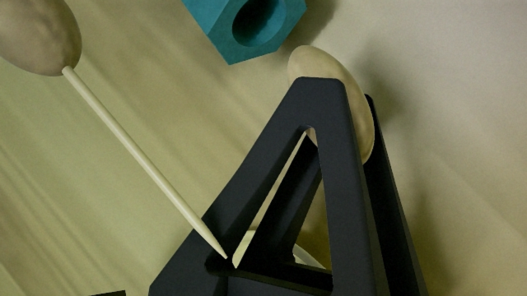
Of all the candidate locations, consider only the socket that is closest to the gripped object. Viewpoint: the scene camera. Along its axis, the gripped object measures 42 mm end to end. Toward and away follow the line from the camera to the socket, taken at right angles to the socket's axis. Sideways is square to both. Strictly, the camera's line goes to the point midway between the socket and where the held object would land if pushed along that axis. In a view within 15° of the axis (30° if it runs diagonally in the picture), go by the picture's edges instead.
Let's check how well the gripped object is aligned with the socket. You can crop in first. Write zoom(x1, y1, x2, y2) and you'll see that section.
zoom(200, 0, 340, 140)
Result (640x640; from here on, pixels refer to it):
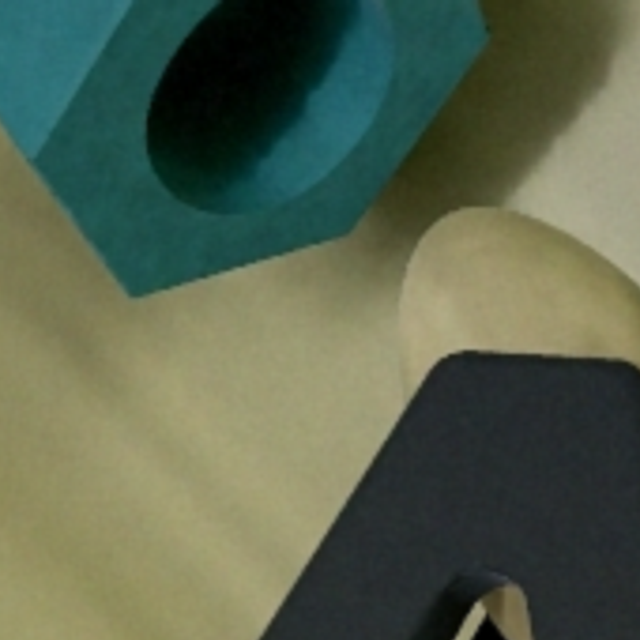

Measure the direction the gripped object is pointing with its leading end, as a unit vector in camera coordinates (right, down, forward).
[-0.44, -0.88, 0.20]

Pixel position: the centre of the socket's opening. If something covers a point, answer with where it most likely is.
(271, 96)

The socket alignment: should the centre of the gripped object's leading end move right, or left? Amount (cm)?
Left, 0.4 cm

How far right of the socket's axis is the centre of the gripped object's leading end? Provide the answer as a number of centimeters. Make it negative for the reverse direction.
0.4

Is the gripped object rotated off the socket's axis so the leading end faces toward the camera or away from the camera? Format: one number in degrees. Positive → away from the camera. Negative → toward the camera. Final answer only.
-16

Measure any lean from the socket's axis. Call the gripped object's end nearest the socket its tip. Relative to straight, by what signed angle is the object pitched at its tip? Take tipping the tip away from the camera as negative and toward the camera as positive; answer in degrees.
+16°

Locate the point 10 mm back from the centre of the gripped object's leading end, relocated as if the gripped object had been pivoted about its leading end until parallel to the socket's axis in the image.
(525, 313)

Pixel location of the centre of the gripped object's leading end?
(447, 219)

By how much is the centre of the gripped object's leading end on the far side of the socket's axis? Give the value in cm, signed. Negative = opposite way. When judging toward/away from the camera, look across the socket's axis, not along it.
-0.5

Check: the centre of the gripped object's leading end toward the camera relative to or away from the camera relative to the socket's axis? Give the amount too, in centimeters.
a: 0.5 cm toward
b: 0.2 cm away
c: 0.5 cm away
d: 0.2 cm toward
a

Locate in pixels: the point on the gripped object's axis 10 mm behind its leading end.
(513, 341)

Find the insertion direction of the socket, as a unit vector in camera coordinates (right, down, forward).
[-0.50, -0.73, 0.48]

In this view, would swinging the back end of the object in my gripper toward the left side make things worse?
Yes

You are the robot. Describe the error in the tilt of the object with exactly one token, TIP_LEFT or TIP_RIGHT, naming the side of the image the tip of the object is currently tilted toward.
TIP_RIGHT
